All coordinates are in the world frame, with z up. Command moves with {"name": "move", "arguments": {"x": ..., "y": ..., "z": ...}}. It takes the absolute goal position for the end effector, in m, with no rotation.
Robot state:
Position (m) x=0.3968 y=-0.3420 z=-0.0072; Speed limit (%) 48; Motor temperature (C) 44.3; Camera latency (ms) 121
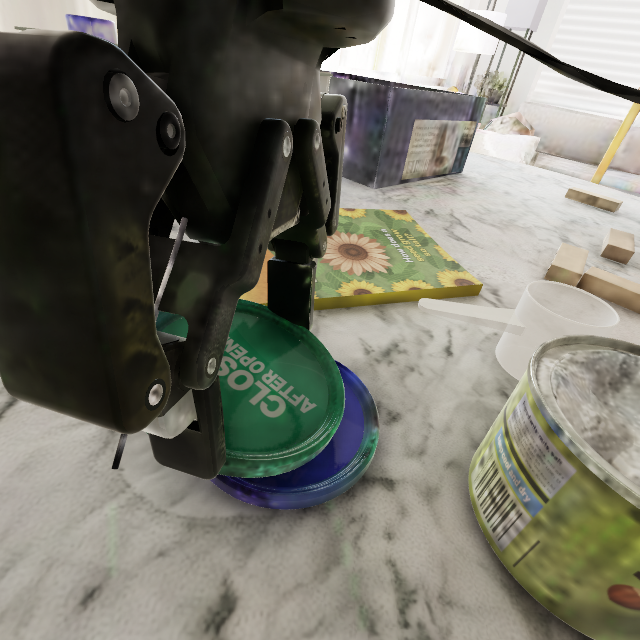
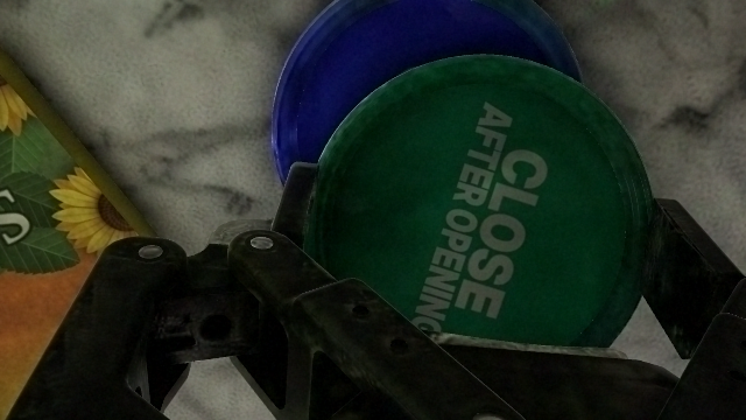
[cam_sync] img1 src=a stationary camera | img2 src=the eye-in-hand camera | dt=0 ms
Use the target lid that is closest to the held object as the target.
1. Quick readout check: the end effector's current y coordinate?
-0.3420
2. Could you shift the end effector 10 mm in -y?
{"name": "move", "arguments": {"x": 0.3968, "y": -0.3520, "z": -0.0072}}
